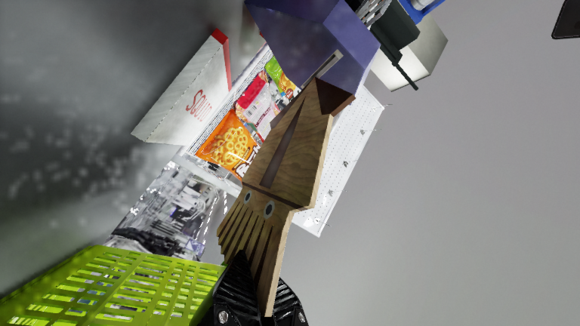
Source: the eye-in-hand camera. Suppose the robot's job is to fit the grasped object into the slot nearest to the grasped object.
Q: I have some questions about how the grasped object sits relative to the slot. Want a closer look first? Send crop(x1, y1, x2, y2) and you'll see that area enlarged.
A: crop(90, 0, 410, 320)
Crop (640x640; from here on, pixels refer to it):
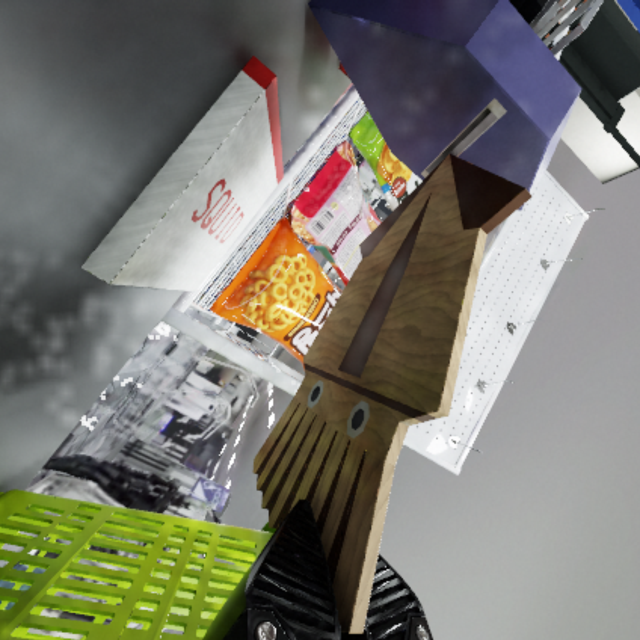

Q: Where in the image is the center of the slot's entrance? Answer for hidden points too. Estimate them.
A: (455, 148)

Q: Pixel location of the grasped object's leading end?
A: (452, 156)

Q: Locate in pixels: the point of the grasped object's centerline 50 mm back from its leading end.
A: (416, 235)

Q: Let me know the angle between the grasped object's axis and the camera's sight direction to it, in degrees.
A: 51°

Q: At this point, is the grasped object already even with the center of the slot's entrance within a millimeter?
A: no

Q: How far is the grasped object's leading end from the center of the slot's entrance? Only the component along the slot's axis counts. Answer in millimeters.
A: 12.5 mm

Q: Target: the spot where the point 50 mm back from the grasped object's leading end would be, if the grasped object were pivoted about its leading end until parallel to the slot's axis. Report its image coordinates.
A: (403, 228)

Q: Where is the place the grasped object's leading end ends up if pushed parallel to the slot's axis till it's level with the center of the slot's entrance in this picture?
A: (464, 139)

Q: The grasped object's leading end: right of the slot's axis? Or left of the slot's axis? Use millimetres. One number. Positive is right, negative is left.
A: 1.1

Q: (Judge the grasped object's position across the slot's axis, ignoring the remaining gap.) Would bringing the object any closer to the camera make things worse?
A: Yes

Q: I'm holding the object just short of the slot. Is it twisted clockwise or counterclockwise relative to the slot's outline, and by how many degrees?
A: Clockwise, 12 degrees.

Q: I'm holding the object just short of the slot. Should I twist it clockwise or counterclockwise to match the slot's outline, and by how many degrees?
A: Counterclockwise, 12 degrees.

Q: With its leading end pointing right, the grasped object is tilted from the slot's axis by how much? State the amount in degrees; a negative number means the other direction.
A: -8

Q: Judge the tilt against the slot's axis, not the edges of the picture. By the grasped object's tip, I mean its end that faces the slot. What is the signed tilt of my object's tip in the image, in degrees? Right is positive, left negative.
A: -8°
